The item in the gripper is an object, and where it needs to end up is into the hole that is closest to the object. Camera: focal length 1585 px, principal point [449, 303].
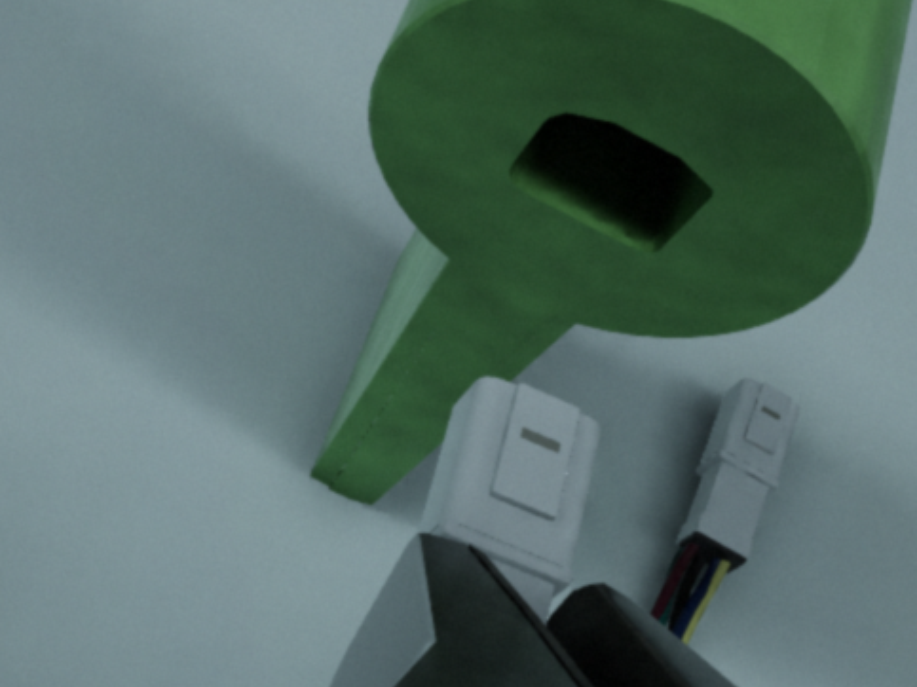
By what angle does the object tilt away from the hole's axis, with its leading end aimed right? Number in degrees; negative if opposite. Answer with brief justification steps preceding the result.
Leading end at [529, 414]
10 mm back along its center line: [497, 522]
If it were straight, that would be at [494, 521]
The difference has a component of 2.4 px right
At about 13.29 px/mm, that's 2.4 / 13.29 = 0.2 mm
Its tail end leans asin(0.2 / 10) = 1° that way, so its leading end points left
=> -1

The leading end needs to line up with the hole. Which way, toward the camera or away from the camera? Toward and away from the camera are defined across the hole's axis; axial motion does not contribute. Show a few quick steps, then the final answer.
Leading end at [529, 414], hole at [609, 181]
Gap along the axis ≈ 27.4 mm
Pushed straight in, it lands at [609, 165]
Its miss has a component of 14.9 px toward the camera
Scale that way ≈ 7.39 px/mm
Offset = 14.9 / 7.39 = 2.0 mm
=> away
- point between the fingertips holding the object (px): [491, 630]
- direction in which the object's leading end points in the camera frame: [0.27, -0.77, 0.57]
